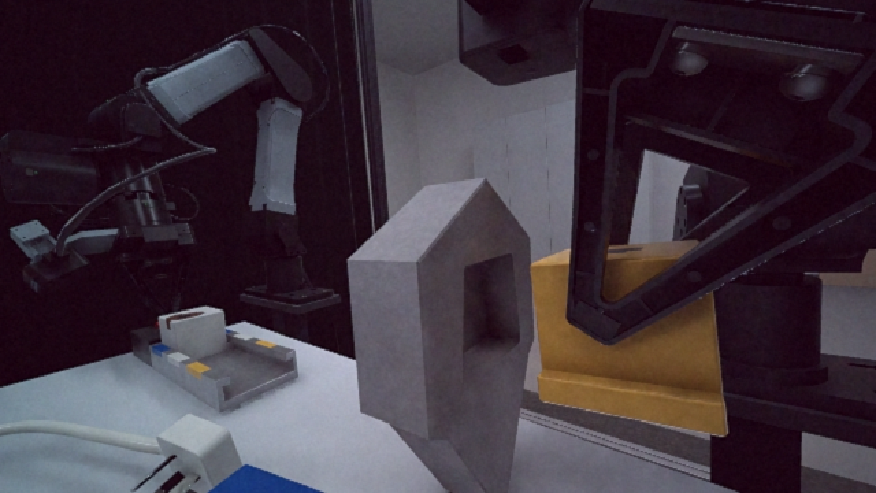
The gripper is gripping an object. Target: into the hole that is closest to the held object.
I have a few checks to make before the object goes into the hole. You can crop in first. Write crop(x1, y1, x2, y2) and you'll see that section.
crop(330, 60, 760, 490)
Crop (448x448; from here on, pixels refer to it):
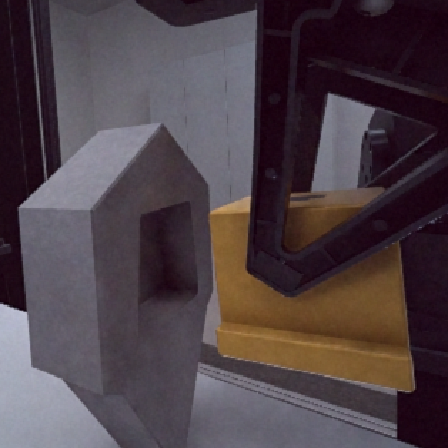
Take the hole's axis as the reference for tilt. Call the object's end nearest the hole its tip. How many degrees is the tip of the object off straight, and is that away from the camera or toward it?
2°, away from the camera
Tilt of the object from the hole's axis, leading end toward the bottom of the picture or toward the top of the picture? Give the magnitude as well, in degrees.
Down, 4 degrees
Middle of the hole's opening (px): (170, 261)
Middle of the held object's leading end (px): (235, 262)
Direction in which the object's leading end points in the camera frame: [-0.80, 0.08, 0.59]
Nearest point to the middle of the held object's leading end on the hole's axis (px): (235, 269)
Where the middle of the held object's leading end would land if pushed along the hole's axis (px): (171, 256)
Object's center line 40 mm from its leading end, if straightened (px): (372, 277)
